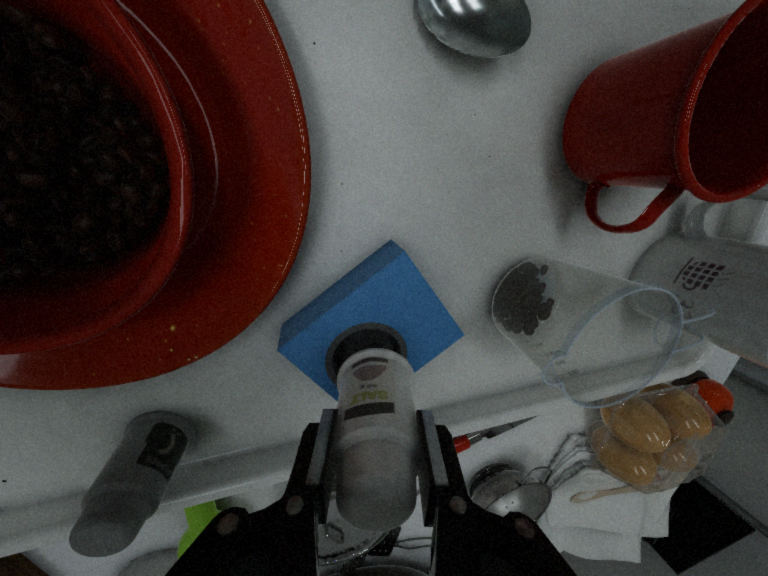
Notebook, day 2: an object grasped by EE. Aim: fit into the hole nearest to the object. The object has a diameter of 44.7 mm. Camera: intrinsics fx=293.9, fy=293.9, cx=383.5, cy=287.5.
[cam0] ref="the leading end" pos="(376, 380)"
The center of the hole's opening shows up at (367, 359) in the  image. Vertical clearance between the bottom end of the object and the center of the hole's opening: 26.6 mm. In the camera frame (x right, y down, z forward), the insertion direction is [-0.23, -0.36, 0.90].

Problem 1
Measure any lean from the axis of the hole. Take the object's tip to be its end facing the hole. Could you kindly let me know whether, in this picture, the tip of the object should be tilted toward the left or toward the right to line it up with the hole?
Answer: The tip should be tilted toward the left.

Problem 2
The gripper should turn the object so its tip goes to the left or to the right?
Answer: So the tip goes to the left.

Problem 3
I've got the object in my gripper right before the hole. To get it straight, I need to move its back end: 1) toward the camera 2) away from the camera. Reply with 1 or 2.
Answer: 2

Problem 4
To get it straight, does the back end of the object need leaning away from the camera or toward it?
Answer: Away from the camera

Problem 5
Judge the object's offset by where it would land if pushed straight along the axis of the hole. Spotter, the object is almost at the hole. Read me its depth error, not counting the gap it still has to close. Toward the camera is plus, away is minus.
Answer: +4 mm

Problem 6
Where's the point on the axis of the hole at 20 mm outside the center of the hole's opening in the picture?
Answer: (373, 378)

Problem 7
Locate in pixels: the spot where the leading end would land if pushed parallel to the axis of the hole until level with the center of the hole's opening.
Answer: (367, 354)
